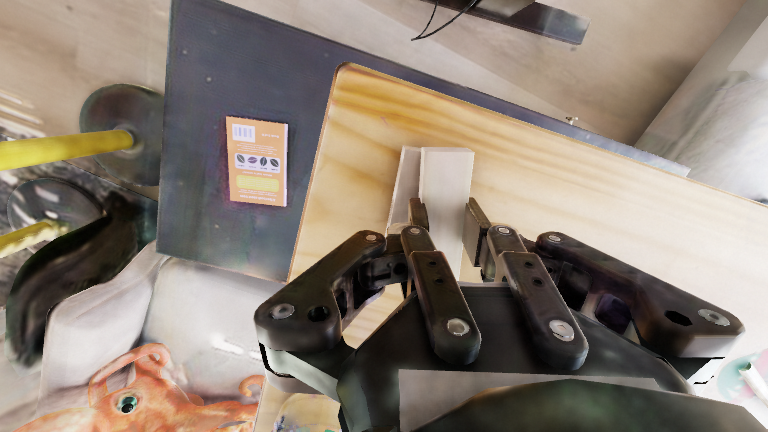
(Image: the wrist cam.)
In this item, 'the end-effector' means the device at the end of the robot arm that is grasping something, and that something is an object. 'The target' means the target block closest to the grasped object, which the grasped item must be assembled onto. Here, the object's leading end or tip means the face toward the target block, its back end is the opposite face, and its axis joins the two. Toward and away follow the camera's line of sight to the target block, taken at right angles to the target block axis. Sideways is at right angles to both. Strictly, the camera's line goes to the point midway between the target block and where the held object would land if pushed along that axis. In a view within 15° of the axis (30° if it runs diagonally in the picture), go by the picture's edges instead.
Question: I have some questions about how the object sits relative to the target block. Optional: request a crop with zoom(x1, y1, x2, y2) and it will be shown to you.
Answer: zoom(310, 40, 550, 280)
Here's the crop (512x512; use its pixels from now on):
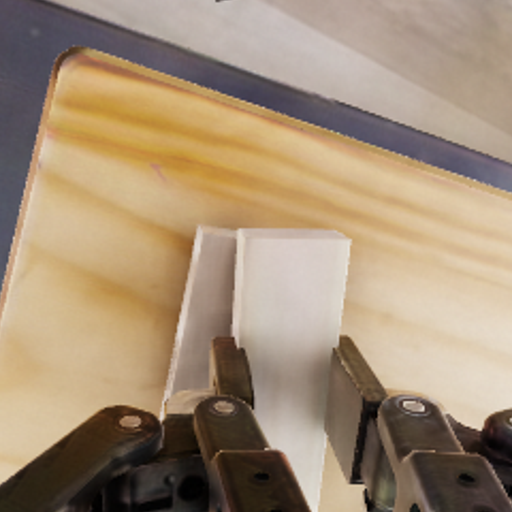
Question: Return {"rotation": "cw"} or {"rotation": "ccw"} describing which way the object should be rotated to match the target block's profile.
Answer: {"rotation": "cw"}
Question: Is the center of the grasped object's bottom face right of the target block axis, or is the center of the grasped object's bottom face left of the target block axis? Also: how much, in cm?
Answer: right, 1.5 cm
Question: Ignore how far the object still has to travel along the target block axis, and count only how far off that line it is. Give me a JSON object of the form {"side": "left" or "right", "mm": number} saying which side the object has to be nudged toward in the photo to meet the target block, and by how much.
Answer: {"side": "left", "mm": 15}
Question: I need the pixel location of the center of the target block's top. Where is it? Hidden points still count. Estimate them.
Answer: (219, 376)
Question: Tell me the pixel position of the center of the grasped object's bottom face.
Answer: (274, 368)
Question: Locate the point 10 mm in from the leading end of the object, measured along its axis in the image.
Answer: (280, 382)
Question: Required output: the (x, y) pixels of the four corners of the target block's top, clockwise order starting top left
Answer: (202, 230), (298, 247), (233, 501), (150, 489)
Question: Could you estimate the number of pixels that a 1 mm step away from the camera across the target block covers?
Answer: 3.4
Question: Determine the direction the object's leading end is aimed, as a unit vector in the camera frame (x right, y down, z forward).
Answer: [0.01, -0.36, 0.93]
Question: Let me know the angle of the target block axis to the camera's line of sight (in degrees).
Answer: 22°
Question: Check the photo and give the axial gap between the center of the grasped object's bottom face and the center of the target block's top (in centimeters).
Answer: 0.1 cm
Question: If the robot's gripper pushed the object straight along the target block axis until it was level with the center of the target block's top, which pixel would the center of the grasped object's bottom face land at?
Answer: (273, 367)
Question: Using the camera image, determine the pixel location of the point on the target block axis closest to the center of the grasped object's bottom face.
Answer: (219, 378)
